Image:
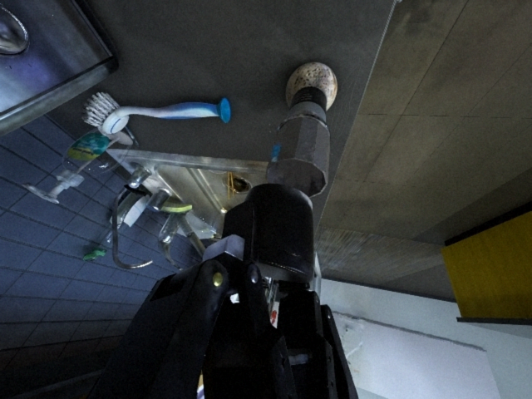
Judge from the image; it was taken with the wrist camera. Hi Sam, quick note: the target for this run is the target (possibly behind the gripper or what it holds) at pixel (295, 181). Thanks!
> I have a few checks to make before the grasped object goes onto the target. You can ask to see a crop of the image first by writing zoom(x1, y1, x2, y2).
zoom(190, 130, 370, 310)
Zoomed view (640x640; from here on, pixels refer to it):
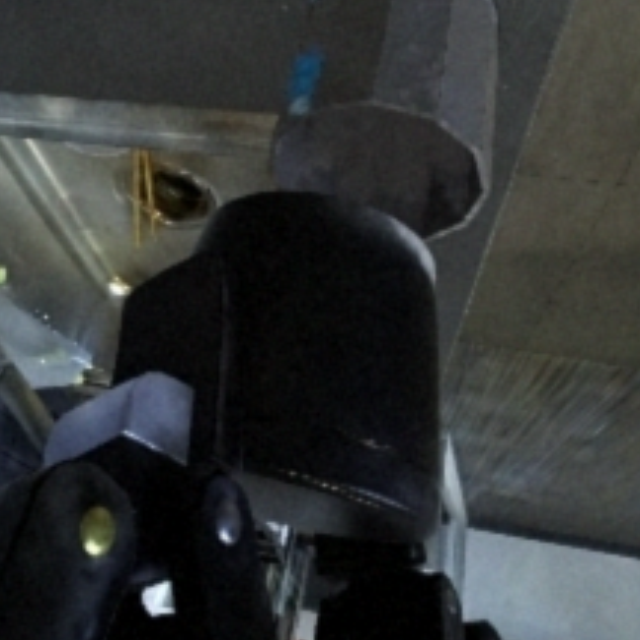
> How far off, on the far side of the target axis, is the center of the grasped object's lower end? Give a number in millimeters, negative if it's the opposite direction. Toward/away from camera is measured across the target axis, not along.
6
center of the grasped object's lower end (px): (316, 257)
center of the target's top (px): (373, 183)
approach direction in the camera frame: [0.23, -0.82, 0.52]
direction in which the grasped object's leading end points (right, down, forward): [0.22, -0.84, 0.50]
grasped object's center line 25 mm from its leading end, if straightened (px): (292, 362)
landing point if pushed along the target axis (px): (331, 192)
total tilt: 1.5°
